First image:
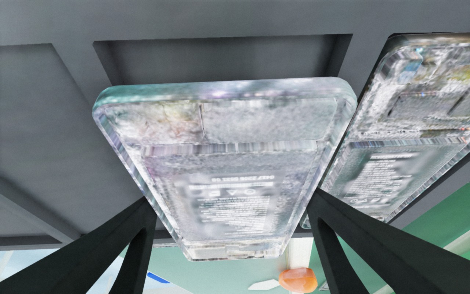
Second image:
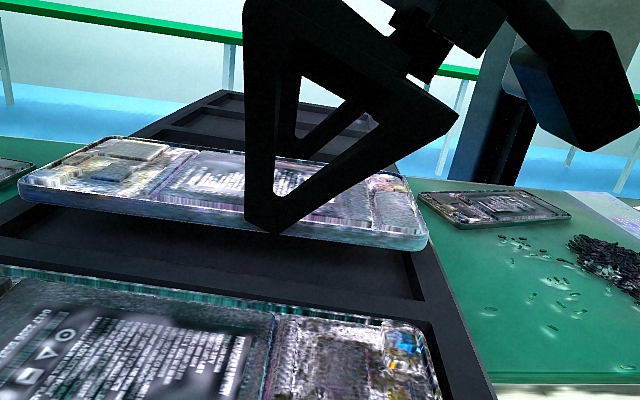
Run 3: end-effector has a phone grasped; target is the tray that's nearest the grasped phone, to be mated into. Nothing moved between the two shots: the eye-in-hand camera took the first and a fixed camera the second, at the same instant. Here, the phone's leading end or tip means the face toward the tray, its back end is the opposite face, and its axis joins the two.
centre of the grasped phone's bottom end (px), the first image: (232, 206)
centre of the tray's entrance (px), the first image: (230, 182)
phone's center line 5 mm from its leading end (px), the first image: (232, 215)
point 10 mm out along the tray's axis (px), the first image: (230, 196)
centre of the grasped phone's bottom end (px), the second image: (242, 191)
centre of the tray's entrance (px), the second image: (232, 222)
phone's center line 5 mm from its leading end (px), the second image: (242, 181)
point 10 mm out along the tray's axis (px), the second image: (233, 204)
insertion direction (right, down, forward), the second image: [-0.15, 0.90, 0.41]
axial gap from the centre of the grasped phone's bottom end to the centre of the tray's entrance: 18.1 mm
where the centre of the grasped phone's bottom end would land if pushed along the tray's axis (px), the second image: (239, 224)
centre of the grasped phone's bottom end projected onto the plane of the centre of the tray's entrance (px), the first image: (230, 178)

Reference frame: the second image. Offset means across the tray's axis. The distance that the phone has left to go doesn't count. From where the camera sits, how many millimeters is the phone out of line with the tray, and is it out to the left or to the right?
3.4 mm, to the right

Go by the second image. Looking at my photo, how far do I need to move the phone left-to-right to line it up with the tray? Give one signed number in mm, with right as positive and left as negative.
-3.4 mm

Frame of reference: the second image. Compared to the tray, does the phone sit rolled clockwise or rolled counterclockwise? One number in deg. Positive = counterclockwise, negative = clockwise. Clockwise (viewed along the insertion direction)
0.4

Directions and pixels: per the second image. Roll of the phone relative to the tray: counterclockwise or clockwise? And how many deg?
counterclockwise, 0.4°

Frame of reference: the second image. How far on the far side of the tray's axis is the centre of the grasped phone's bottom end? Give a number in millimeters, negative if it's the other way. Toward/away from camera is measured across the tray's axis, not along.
-1.4

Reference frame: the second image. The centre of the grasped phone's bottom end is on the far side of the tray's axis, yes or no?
no

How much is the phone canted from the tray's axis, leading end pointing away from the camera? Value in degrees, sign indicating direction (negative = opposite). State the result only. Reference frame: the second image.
-0.4

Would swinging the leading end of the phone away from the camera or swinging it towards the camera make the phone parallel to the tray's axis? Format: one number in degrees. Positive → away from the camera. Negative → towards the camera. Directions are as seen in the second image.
0.4
